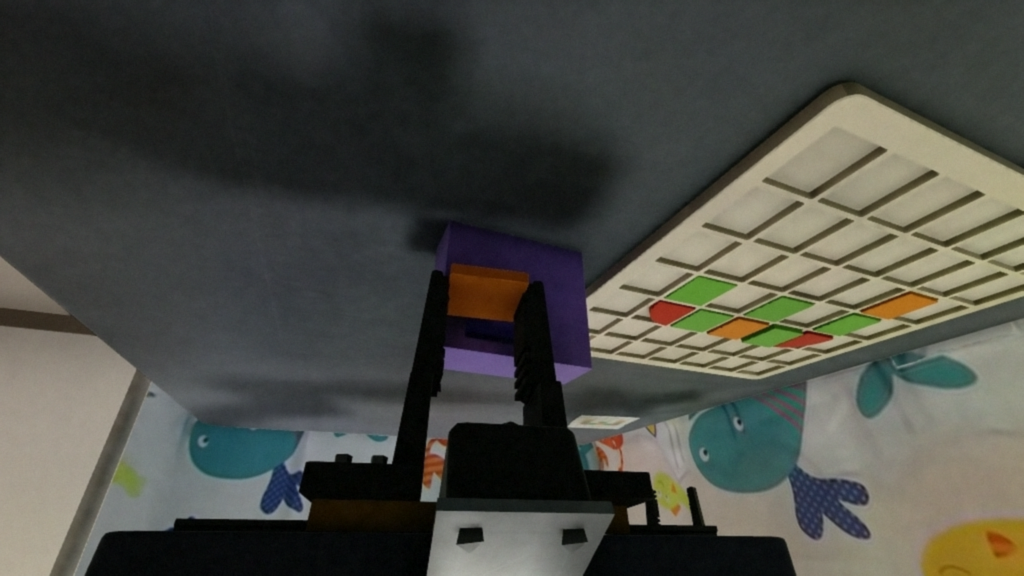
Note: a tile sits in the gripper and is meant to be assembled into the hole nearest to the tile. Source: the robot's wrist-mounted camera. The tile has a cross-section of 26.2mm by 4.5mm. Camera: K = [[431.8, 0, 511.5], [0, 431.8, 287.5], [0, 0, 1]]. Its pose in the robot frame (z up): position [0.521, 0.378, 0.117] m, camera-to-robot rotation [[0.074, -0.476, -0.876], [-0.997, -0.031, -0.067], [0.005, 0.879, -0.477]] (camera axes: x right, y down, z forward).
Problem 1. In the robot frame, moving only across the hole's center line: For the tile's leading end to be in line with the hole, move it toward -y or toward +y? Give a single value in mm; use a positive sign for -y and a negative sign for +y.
+12.0

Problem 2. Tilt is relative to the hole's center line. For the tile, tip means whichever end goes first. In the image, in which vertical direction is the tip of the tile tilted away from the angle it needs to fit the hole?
Down

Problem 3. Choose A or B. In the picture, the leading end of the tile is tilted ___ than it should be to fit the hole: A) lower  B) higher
A

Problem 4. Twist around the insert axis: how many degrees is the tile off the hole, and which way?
2°, clockwise

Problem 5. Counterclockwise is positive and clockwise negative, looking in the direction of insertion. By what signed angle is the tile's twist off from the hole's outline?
-2°

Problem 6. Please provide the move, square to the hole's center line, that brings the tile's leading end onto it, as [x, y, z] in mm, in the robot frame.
[-4.0, -12.0, 2.1]

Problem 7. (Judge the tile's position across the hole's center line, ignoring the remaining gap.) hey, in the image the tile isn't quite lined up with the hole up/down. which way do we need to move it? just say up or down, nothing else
down

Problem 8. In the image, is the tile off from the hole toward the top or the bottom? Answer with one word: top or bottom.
top

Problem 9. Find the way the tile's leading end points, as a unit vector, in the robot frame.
[-0.99, 0.13, 0.11]

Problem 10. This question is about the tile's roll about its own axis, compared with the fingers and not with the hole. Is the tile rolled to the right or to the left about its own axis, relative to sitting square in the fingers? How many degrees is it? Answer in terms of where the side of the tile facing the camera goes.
Left, 1 degree

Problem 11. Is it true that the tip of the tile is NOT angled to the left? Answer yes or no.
yes

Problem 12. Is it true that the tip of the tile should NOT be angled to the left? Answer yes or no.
no
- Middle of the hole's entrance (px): (502, 331)
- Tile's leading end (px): (479, 313)
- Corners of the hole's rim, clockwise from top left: (466, 314), (537, 327), (537, 348), (464, 336)
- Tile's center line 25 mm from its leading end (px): (490, 275)
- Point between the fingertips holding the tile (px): (485, 290)
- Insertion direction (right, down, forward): [-0.38, 0.44, 0.81]
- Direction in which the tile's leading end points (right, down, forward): [-0.20, 0.56, 0.80]

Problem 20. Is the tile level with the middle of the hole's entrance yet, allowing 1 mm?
No
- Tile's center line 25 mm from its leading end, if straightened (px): (503, 284)
